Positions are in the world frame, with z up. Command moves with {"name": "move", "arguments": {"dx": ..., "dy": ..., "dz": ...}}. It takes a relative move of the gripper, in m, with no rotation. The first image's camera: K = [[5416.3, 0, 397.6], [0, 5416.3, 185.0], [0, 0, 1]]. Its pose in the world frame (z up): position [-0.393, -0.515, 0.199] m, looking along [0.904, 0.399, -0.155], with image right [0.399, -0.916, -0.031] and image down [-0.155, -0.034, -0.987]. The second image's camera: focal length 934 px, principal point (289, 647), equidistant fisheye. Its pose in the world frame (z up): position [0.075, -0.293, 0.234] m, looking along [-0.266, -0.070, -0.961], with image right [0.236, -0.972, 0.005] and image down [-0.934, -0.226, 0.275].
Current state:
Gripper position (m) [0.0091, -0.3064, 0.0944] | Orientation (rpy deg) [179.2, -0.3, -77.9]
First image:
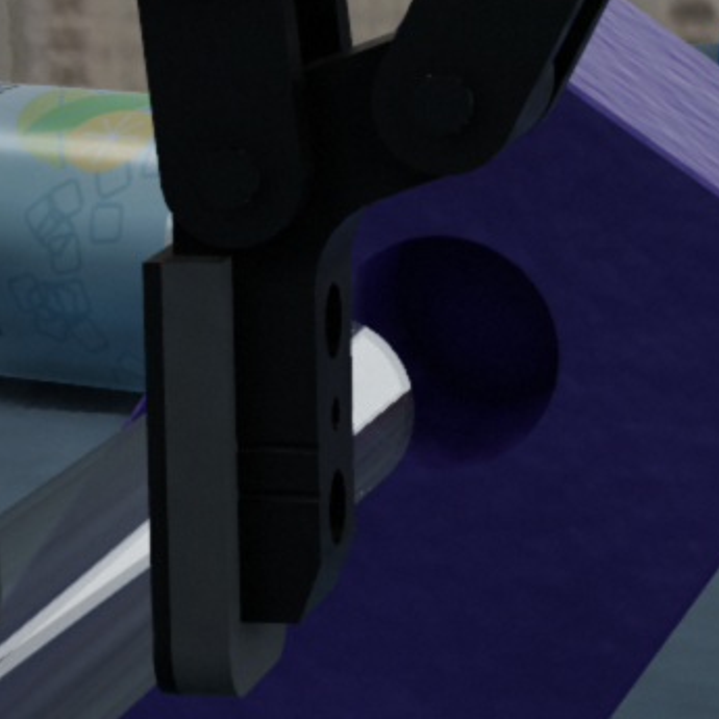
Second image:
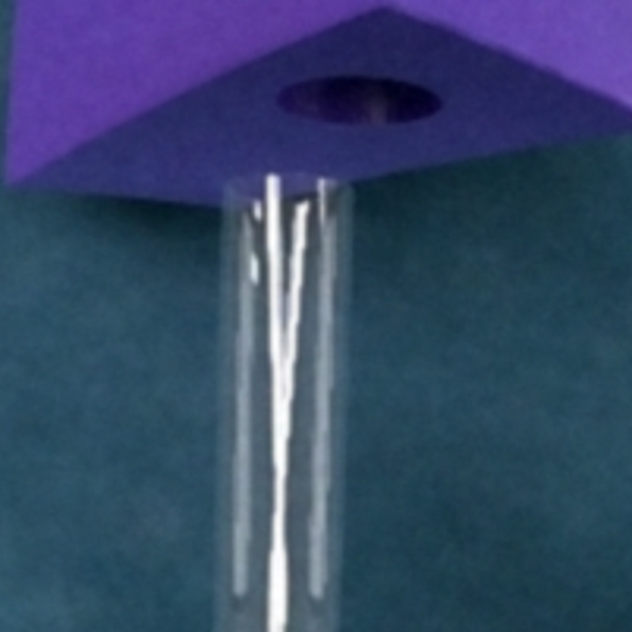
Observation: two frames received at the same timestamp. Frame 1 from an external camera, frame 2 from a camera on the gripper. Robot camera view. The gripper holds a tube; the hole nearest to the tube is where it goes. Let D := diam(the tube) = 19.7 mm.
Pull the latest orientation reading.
[179.2, -0.3, -77.9]
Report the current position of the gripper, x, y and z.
[0.0091, -0.3064, 0.0944]
